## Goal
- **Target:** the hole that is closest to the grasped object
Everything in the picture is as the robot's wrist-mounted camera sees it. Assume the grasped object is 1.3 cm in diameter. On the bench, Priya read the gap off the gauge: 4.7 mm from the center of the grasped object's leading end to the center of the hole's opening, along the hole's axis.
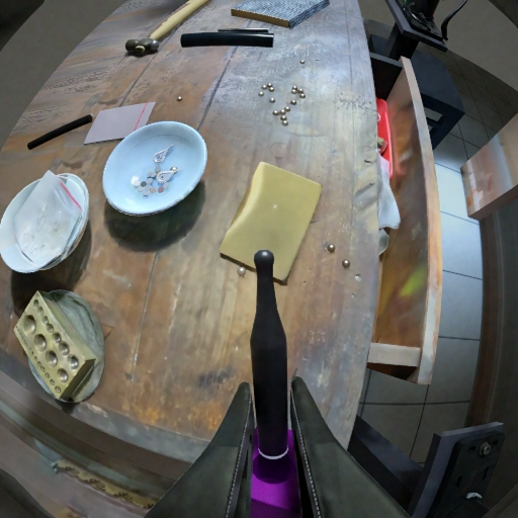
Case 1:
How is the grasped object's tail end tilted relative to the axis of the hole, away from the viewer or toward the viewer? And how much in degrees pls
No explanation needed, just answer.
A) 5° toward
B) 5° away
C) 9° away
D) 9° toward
B

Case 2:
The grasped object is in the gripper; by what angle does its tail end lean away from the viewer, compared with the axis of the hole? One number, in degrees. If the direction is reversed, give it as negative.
+5

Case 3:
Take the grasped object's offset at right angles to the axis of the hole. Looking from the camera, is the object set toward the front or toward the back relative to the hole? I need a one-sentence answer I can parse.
It is set toward the back.

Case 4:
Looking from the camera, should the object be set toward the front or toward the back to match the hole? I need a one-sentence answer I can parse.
It should be set toward the front.

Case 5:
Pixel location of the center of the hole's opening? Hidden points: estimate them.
(273, 466)

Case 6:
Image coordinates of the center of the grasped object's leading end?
(273, 451)

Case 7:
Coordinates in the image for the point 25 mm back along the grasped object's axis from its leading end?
(271, 412)

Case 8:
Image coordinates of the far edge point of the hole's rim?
(275, 451)

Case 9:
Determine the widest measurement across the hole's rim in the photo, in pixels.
43

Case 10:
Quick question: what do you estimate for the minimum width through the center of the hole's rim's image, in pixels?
33

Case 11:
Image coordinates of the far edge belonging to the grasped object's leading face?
(275, 442)

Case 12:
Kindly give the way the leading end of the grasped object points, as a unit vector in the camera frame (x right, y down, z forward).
[0.06, 0.99, 0.14]

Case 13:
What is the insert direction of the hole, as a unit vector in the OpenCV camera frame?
[-0.05, 0.97, 0.24]

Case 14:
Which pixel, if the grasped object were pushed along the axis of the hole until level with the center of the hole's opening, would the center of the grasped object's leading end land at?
(272, 456)

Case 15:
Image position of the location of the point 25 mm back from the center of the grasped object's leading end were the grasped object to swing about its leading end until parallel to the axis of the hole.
(279, 416)

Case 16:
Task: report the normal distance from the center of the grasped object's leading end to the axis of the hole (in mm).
6

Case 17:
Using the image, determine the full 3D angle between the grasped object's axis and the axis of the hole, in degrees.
8
